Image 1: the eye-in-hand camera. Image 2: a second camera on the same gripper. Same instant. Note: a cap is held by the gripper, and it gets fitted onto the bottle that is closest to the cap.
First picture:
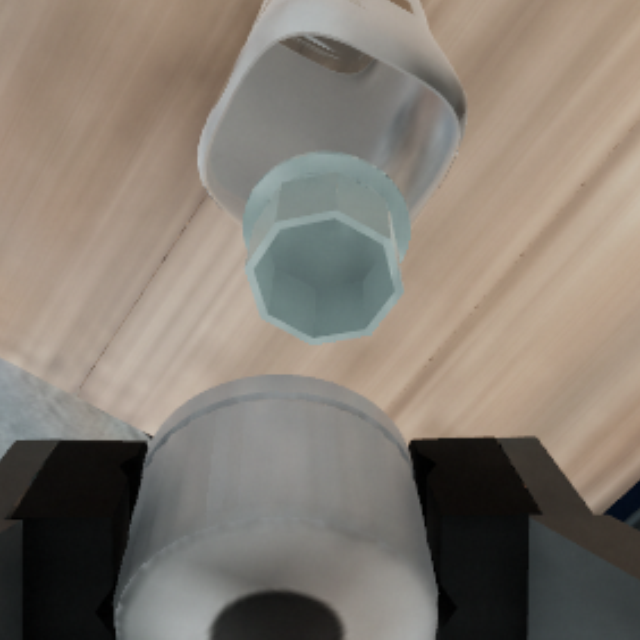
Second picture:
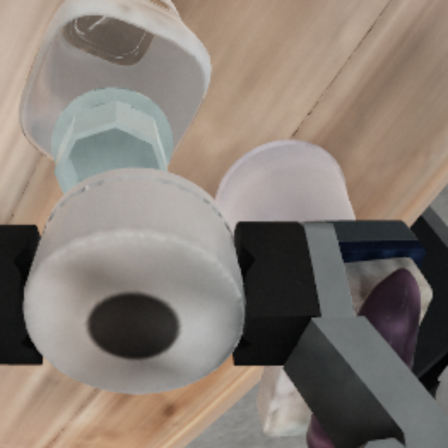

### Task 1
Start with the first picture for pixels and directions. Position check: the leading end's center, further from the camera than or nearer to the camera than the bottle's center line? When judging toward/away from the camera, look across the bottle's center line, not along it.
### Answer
further

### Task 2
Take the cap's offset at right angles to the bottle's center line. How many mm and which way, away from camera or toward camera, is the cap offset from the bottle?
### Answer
3.8 mm away from the camera.

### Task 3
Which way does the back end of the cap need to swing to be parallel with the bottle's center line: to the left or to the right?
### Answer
left

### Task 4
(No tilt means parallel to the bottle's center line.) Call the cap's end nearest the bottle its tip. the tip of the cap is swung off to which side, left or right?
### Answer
left
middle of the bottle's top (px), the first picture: [323, 281]
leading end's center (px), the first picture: [278, 476]
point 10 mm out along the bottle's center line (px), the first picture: [322, 320]
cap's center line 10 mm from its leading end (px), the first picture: [277, 559]
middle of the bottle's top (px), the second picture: [111, 174]
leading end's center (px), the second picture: [137, 252]
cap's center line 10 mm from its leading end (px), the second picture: [135, 292]
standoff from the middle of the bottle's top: 34.4 mm
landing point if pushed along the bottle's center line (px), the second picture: [131, 159]
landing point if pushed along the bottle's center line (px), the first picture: [296, 298]
